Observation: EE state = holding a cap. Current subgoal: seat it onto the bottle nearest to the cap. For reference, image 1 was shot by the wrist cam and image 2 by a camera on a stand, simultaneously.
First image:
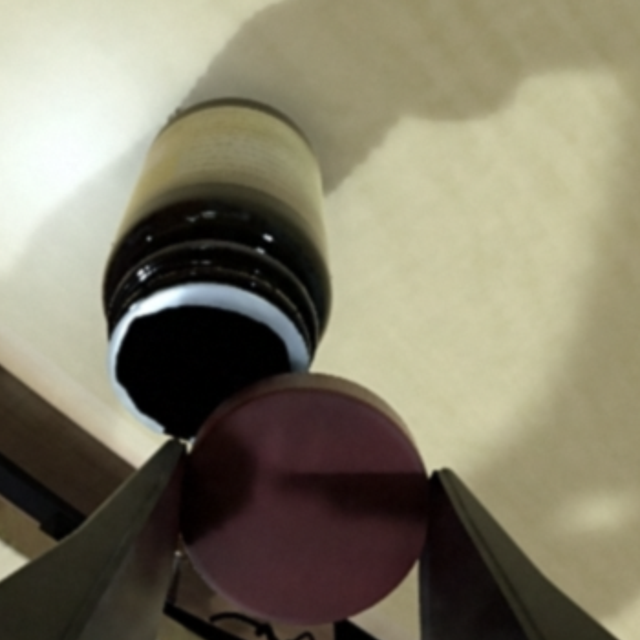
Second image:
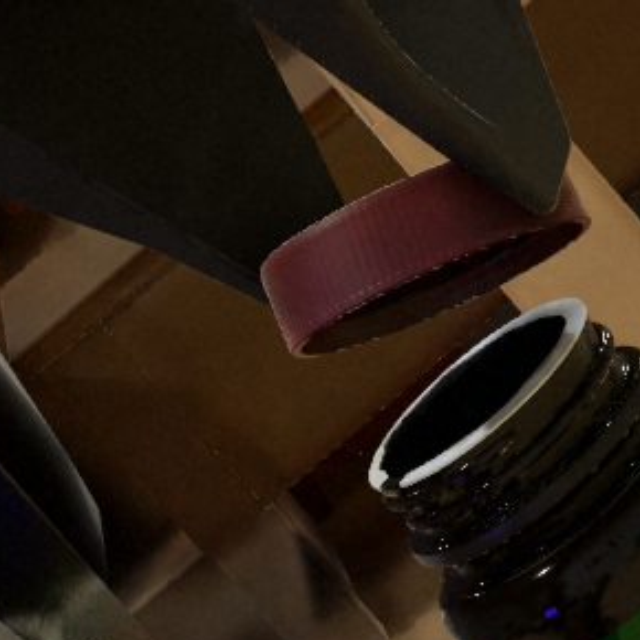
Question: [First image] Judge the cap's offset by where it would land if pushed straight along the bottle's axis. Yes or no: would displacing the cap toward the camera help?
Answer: Yes

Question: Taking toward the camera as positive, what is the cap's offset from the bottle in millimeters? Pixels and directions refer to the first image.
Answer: -10.3 mm

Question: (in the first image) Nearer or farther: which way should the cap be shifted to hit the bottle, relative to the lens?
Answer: Nearer

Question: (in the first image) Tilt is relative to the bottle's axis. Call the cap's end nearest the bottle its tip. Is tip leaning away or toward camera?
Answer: away

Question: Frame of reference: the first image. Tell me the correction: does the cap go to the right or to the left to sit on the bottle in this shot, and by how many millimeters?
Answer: To the left, 17.6 millimeters

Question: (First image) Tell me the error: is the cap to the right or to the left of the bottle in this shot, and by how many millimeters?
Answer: To the right, 17.6 millimeters

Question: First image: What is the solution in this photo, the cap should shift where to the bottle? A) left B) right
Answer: A

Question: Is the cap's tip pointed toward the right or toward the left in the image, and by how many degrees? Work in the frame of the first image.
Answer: Toward the right, 3°

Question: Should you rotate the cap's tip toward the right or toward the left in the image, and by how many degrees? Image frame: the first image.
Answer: Toward the left, 3°

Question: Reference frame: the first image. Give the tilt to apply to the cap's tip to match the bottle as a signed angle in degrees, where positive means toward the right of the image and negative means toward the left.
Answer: -3°
